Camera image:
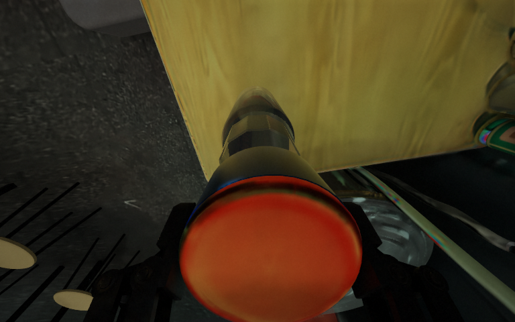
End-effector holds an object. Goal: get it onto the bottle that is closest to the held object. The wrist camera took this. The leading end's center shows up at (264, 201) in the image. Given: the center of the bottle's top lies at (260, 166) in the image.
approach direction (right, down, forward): [-0.03, -0.50, 0.87]
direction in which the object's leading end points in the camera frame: [-0.02, -0.30, 0.95]
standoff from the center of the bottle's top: 29 mm
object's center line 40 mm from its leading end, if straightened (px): (271, 282)
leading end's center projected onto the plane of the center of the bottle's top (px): (261, 172)
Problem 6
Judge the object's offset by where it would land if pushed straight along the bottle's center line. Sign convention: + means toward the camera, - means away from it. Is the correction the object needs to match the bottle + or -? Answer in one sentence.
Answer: The correction is +.
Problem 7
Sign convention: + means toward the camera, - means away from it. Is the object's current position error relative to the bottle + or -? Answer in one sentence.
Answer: The error is -.
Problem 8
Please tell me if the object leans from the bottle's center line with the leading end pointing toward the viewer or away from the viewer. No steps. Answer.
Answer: away
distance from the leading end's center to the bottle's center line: 5 mm
